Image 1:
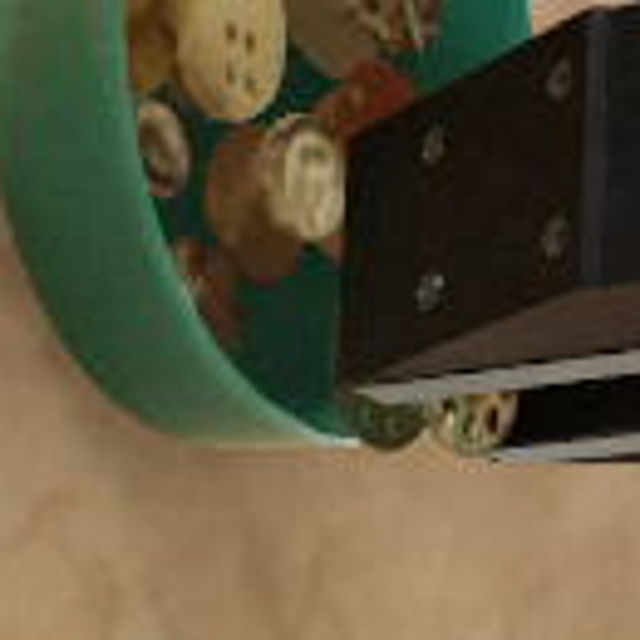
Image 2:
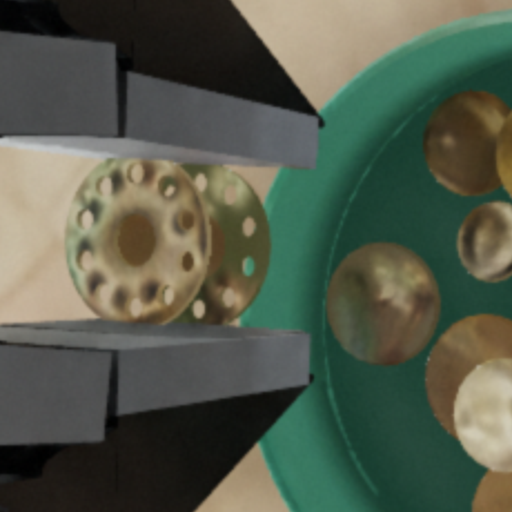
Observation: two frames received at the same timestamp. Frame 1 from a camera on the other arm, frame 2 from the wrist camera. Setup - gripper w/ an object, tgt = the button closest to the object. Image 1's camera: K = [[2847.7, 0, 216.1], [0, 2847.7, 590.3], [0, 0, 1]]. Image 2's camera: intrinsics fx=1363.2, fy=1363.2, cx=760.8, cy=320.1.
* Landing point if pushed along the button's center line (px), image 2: (331, 251)
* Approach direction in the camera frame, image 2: [0.22, -0.03, 0.97]
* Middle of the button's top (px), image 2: (379, 304)
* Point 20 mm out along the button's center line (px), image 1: (348, 306)

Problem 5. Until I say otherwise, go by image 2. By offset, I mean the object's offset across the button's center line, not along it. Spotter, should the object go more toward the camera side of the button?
Yes

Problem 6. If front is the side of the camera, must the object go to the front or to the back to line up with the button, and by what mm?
To the front, 7.5 mm.
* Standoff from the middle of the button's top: 30.0 mm
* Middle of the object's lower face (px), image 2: (202, 246)
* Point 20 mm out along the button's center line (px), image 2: (302, 306)

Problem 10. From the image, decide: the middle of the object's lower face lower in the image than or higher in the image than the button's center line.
Higher

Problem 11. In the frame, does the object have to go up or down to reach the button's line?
It has to go down in the frame.

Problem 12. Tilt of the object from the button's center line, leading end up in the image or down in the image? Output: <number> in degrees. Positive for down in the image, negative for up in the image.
0
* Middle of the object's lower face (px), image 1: (385, 353)
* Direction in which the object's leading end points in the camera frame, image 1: [-0.80, -0.07, 0.59]
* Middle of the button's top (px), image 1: (198, 318)
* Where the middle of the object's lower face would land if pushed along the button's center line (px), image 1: (152, 369)
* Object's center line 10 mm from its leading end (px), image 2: (143, 243)

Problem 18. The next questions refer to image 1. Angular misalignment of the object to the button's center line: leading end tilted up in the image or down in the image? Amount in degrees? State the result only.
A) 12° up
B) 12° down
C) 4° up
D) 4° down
C

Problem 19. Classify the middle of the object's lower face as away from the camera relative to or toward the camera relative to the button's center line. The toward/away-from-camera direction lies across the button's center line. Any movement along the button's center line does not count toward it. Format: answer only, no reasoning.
Toward
